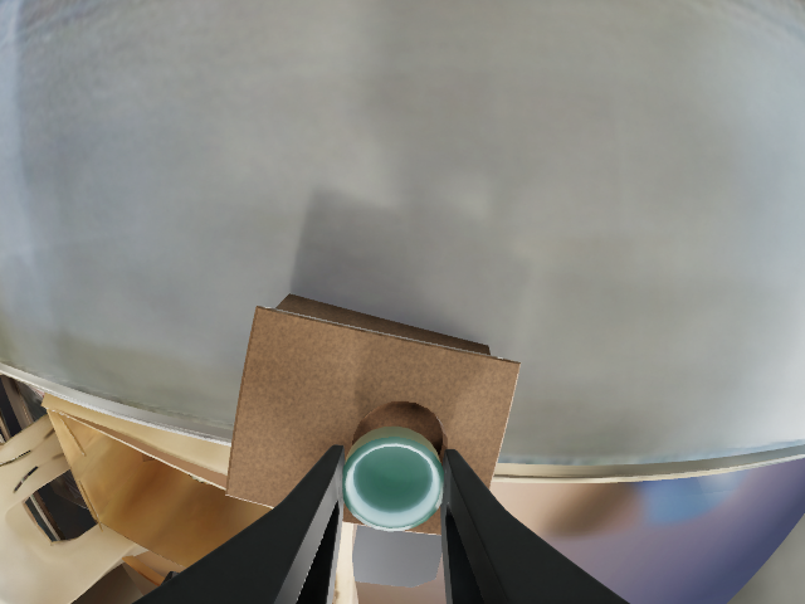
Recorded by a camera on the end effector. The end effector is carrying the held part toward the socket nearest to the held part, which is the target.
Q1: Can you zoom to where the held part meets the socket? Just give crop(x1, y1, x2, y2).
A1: crop(310, 360, 510, 560)
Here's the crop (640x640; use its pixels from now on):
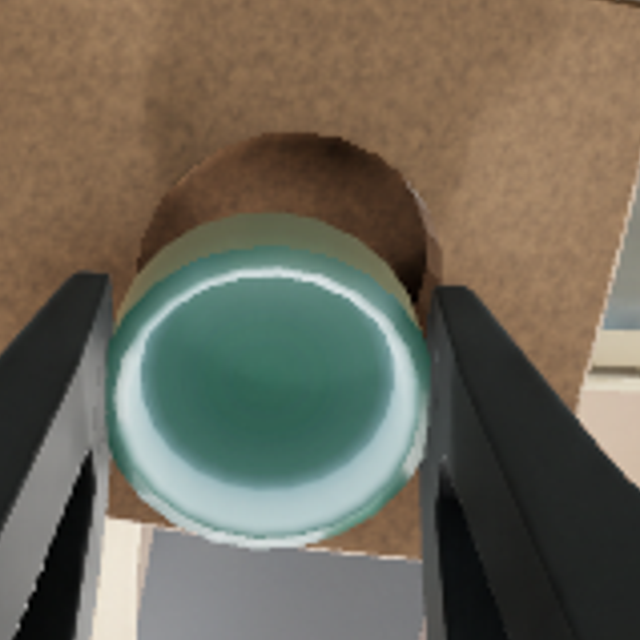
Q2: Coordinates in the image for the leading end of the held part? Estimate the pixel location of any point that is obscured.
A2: [266, 358]
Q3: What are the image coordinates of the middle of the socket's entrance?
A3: [291, 281]
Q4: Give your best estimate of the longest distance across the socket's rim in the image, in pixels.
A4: 309
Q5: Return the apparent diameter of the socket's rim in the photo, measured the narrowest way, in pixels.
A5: 286
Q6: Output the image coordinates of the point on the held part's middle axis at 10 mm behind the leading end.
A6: [267, 400]
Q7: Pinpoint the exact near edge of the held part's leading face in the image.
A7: [221, 217]
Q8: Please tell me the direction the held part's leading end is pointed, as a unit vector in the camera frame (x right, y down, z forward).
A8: [-0.03, 0.05, 1.00]
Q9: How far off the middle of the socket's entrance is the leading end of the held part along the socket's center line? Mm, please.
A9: 8.7 mm
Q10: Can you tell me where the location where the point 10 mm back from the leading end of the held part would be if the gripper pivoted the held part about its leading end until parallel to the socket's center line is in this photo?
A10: [278, 400]
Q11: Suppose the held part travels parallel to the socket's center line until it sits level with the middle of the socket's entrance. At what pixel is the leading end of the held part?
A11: [258, 326]
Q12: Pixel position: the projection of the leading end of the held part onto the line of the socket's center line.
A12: [302, 310]
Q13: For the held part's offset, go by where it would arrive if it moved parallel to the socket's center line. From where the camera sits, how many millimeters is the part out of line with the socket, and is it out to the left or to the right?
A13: 4.4 mm, to the left
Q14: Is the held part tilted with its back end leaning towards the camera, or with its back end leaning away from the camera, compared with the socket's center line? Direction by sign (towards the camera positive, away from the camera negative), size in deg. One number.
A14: 2
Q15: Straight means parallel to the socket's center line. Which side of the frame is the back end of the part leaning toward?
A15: Left
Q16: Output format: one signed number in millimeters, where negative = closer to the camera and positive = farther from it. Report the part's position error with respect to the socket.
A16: 3.5
